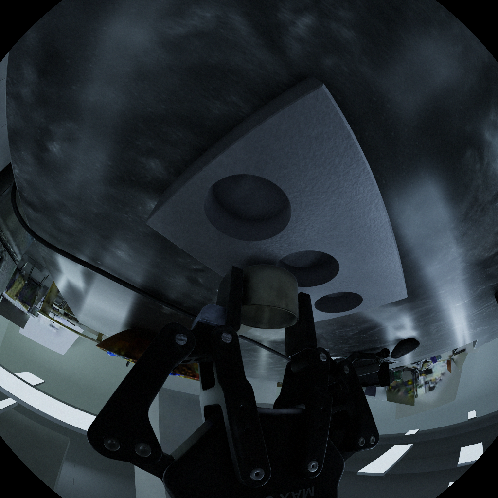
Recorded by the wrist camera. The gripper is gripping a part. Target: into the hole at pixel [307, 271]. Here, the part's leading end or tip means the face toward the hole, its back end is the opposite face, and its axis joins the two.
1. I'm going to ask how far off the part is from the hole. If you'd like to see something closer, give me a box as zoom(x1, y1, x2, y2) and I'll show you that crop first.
zoom(180, 170, 420, 410)
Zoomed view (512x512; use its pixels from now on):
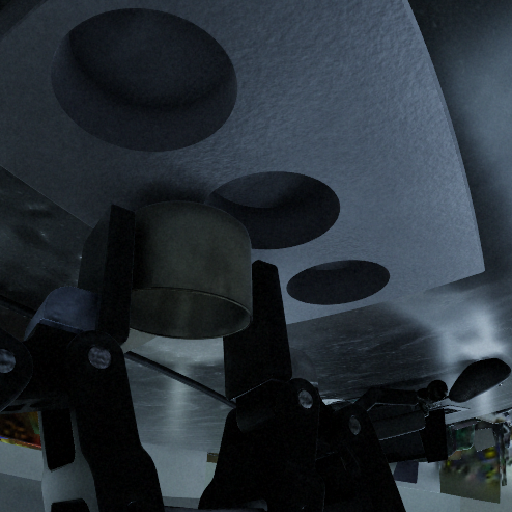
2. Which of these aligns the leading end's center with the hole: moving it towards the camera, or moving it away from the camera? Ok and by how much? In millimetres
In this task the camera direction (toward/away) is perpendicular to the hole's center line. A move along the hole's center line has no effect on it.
towards, 2.8 mm
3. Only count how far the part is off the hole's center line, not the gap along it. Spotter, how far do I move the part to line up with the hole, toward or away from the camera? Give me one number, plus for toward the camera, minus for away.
+2.8 mm
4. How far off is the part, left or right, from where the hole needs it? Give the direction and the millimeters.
25.9 mm left
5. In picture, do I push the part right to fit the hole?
Yes
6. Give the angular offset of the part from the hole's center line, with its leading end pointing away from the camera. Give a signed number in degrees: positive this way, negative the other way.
-1
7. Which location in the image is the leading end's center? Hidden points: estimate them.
(184, 231)
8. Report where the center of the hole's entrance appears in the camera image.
(271, 215)
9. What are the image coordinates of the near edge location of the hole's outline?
(277, 171)
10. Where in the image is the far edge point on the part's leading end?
(188, 258)
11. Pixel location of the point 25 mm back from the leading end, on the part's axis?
(177, 309)
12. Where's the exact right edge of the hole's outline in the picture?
(338, 215)
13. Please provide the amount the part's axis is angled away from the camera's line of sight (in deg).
60°
